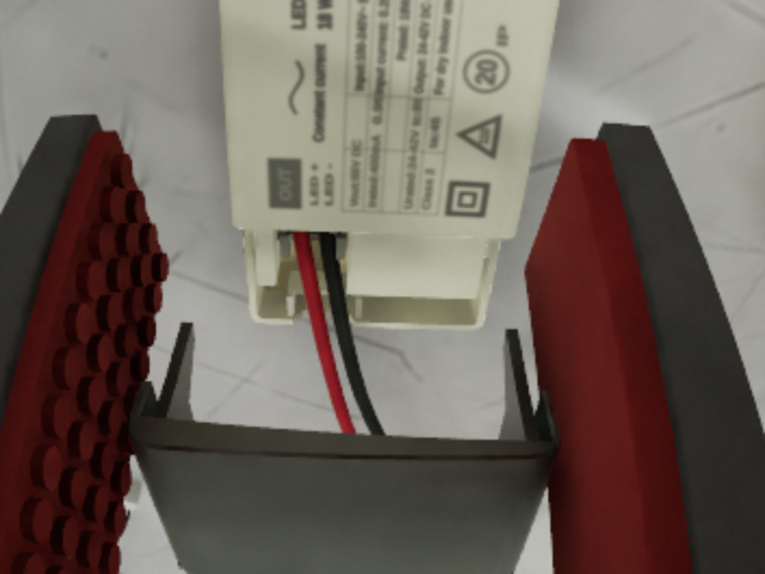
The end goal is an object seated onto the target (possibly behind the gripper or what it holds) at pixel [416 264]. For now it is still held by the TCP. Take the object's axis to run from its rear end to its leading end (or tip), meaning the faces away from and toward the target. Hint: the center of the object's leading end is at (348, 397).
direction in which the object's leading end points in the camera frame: [0.02, -0.61, 0.79]
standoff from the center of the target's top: 0.0263 m
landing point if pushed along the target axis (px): (352, 261)
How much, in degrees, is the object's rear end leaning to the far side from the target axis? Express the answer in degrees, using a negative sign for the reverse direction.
-1.1
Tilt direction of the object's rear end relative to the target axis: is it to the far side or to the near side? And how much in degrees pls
1.1° to the near side
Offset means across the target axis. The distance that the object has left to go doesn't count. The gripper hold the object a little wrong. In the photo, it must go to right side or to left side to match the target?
Right side
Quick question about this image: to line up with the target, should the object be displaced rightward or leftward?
It should be displaced rightward.
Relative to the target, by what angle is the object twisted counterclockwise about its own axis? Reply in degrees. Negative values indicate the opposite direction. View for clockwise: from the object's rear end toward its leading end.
1.2
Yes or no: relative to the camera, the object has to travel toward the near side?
No
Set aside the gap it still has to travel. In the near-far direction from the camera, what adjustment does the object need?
Move it farther from the camera.
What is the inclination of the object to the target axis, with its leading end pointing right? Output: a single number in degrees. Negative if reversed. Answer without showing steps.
1.0
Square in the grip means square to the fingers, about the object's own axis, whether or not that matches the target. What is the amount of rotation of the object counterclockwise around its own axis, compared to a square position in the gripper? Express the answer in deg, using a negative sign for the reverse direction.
0.5
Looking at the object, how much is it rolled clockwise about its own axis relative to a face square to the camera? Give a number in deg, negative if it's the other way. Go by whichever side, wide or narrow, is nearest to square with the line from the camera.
-2.2
